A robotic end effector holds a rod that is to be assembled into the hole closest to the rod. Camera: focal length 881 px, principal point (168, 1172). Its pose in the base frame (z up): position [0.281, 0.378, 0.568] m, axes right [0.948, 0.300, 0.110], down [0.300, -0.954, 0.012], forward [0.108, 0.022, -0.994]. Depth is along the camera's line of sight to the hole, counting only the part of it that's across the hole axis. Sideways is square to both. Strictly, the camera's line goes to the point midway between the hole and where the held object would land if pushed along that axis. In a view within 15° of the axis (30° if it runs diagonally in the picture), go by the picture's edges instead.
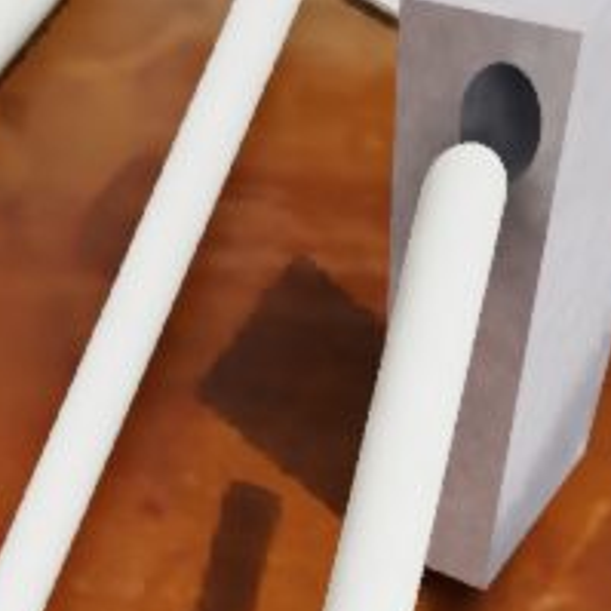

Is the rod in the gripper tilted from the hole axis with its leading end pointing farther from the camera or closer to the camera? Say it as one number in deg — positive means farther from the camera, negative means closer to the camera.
11
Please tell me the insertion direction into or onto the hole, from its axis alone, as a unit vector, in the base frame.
[0.31, 0.95, 0.00]
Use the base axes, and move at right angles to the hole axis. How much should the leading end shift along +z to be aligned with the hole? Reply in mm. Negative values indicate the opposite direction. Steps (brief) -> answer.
Move right ≈ -2.0 mm, along [0.91, -0.30, -0.28]
Move farther from the camera ≈ -4.1 mm, along [-0.27, 0.09, -0.96]
z: -2.0 × -0.28 + -4.1 × -0.96 = 4.5 mm
=> 4.5
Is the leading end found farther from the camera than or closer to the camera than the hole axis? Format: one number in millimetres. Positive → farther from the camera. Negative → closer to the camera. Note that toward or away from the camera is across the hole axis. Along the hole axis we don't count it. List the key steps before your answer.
Leading end at (463, 194), hole at (499, 127)
Gap along the axis ≈ 9.3 mm
Pushed straight in, it lands at (490, 157)
Its miss has a component of 25.0 px farther from the camera
Scale that way ≈ 6.05 px/mm
Offset = 25.0 / 6.05 = 4.1 mm
=> 4.1
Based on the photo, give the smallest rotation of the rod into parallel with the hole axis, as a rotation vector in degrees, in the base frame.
[4, -1, -22]
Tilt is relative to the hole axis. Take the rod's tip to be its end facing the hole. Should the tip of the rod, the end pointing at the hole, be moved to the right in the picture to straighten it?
Yes
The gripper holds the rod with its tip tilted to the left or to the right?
The tip is tilted to the left.
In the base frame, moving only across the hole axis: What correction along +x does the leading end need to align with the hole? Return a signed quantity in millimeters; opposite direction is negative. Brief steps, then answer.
Move right ≈ -2.0 mm, along [0.91, -0.30, -0.28]
Move farther from the camera ≈ -4.1 mm, along [-0.27, 0.09, -0.96]
x: -2.0 × 0.91 + -4.1 × -0.27 = -0.7 mm
=> -0.7
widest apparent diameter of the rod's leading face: 104 px
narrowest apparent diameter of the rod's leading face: 82 px
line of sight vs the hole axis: 39°
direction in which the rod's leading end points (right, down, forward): [0.23, -0.97, 0.09]
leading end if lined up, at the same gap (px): (471, 164)
